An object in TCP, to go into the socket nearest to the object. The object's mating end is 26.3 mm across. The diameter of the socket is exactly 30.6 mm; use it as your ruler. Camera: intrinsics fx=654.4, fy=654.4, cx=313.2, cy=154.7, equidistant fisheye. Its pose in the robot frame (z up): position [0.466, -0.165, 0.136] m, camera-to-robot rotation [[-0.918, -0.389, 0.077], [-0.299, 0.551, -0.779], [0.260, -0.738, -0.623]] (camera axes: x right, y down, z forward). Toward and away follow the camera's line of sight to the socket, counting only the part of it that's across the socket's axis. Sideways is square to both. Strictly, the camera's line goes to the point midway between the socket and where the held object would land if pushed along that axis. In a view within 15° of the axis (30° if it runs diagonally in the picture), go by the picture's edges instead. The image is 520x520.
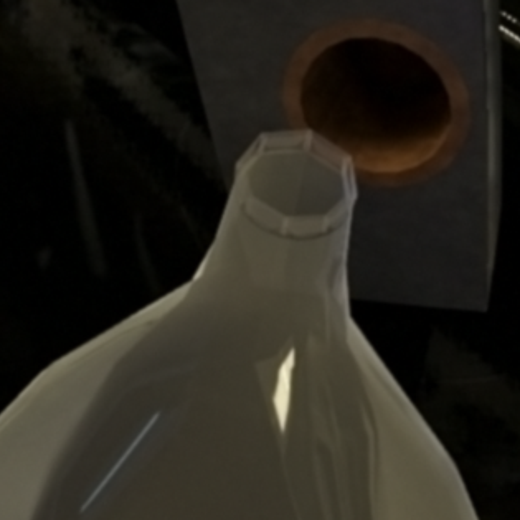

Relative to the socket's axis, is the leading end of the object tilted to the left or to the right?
Left

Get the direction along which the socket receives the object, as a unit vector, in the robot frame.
[0.00, -1.00, 0.00]

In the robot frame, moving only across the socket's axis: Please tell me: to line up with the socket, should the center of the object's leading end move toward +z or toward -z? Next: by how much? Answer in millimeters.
+z, 18.8 mm

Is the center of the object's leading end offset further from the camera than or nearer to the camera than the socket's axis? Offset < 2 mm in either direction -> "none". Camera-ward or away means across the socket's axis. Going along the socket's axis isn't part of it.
Further

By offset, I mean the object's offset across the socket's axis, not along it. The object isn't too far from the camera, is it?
Yes, it is.

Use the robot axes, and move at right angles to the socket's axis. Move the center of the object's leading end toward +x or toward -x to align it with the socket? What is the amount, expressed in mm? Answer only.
-x, 9.2 mm

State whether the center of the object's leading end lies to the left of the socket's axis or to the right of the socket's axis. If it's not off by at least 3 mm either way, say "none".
Left

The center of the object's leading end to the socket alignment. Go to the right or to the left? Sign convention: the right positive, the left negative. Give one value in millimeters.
+7.5

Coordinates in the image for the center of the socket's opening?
[373, 108]

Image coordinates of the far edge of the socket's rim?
[344, 162]

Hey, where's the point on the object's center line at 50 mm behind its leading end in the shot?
[252, 381]

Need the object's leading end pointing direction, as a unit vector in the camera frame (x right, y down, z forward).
[0.12, -0.60, 0.79]

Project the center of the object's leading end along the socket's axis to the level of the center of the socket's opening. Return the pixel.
[306, 160]
